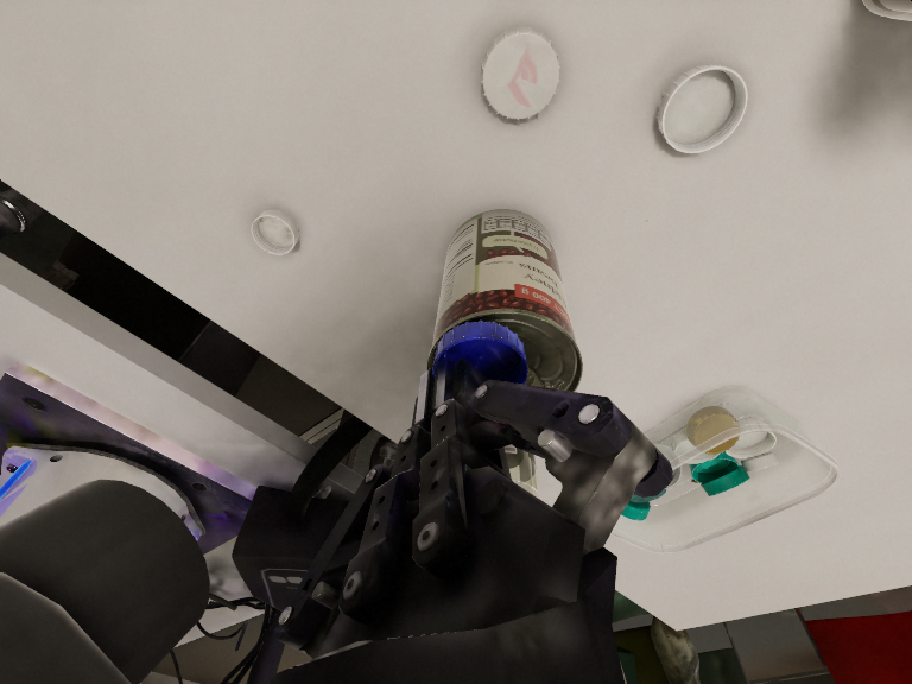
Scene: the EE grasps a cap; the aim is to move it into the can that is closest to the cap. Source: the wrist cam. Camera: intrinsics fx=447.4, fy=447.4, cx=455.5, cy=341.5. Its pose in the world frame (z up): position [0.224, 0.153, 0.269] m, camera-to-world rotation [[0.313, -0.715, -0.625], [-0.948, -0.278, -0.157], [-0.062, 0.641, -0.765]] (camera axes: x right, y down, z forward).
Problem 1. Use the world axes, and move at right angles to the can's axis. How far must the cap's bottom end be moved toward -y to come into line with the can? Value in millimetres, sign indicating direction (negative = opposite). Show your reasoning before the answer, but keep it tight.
Move to the right ≈ 11.0 mm, along [0.36, -0.93, 0.00]
Move away from the viewer ≈ 22.7 mm, along [-0.93, -0.36, 0.00]
y: 11.0 × -0.93 + 22.7 × -0.36 = -18.4 mm
=> +18.4
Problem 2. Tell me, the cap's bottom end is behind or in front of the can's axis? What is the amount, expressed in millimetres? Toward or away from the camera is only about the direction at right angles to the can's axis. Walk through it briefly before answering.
Leading end at (479, 354), can at (503, 374)
Gap along the axis ≈ 11.1 mm
Pushed straight in, it lands at (480, 338)
Its miss has a component of 36.0 px toward the viewer
Scale that way ≈ 1.58 px/mm
Offset = 36.0 / 1.58 = 22.8 mm
=> 22.8 mm in front
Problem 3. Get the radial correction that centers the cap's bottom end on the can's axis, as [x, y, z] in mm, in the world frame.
[-17.2, -18.5, 0.0]
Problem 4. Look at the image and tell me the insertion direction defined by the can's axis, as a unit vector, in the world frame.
[0.00, 0.00, -1.00]
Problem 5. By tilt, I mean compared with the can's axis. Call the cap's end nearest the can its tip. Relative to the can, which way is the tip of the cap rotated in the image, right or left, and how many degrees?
Left, 2 degrees
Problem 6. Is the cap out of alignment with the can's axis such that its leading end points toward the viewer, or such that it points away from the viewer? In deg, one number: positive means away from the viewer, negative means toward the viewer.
-2
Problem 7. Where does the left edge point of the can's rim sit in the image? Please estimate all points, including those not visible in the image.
(429, 373)
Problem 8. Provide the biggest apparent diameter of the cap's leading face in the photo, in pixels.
89
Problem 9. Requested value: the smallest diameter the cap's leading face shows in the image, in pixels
65
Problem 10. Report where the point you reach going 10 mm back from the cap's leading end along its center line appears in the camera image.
(480, 370)
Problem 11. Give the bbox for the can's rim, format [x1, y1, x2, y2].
[429, 313, 580, 422]
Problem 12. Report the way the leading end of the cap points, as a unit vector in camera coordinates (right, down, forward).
[0.03, -0.66, 0.75]
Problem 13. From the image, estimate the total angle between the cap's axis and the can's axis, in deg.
2
